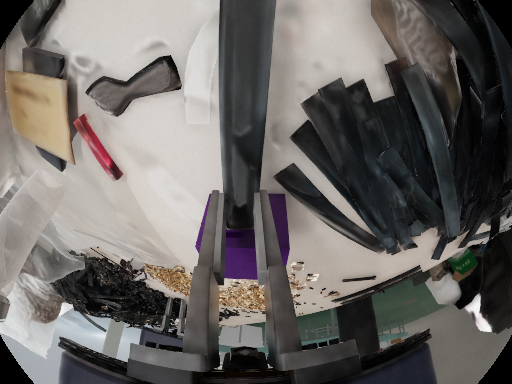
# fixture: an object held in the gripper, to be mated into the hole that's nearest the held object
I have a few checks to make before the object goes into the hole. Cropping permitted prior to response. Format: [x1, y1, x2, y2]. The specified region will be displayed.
[190, 140, 310, 260]
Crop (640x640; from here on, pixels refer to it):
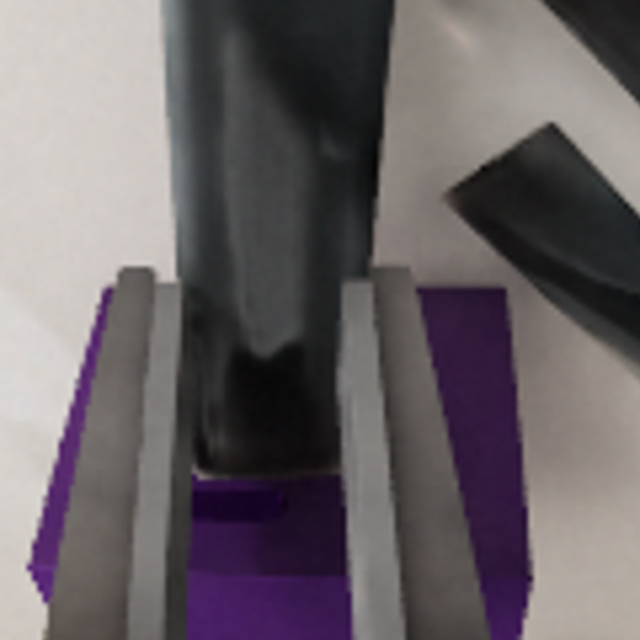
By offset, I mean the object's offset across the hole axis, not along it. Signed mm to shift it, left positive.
11 mm
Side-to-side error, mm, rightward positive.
11 mm
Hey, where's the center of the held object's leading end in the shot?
(273,470)
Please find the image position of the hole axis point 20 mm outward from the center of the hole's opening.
(177,409)
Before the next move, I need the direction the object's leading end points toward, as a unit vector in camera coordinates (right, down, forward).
[-0.06, 0.73, 0.68]
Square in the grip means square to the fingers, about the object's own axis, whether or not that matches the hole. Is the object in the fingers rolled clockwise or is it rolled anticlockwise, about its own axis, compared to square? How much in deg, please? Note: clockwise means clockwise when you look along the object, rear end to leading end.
anticlockwise, 2°
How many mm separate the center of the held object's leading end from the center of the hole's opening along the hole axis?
5 mm
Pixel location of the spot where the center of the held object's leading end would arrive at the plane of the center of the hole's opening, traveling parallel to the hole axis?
(276,492)
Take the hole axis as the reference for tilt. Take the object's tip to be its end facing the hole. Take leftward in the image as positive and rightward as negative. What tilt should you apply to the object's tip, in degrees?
-5°
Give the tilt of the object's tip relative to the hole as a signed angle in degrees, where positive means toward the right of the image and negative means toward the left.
-5°
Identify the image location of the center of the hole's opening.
(199,504)
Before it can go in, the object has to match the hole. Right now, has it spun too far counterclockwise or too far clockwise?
counterclockwise
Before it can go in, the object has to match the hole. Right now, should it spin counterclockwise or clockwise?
clockwise
